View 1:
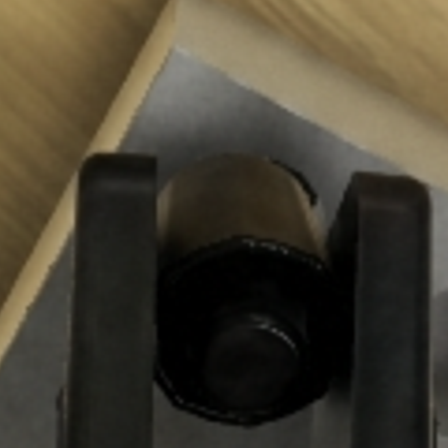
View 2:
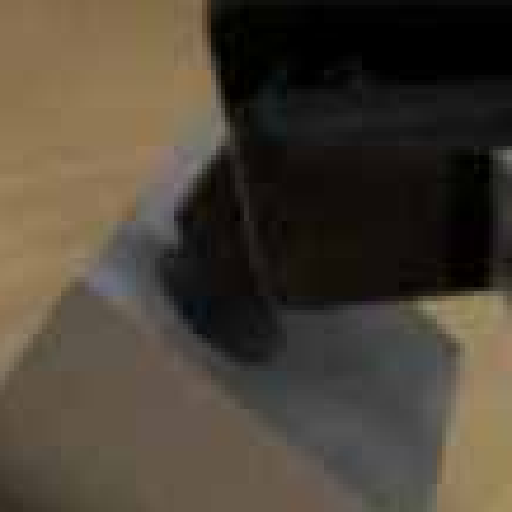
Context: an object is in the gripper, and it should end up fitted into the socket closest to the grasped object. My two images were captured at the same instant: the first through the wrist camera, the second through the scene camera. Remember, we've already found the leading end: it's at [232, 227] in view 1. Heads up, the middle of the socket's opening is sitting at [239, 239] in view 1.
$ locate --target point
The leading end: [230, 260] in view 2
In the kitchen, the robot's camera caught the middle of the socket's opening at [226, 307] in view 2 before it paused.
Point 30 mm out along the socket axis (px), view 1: [246, 358]
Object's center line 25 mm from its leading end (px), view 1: [247, 350]
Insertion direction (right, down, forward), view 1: [-0.03, -0.30, 0.95]
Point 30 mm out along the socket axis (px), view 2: [362, 140]
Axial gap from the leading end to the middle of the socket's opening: 0.0073 m
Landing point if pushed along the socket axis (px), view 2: [200, 299]
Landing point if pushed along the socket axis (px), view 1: [231, 204]
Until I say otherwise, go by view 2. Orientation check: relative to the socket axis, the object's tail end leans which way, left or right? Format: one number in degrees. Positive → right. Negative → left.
3
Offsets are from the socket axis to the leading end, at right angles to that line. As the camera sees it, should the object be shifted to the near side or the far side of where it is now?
the far side
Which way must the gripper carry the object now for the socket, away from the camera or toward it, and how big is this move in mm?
Away from the camera, 2.8 mm.
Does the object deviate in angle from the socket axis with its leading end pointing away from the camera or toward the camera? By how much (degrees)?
Toward, 5°
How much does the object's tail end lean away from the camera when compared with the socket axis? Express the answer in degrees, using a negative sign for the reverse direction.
5
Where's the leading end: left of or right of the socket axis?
Left
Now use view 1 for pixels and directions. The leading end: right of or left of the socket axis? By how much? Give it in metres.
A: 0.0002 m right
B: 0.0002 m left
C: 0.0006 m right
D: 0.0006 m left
D
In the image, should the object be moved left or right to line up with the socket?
Right
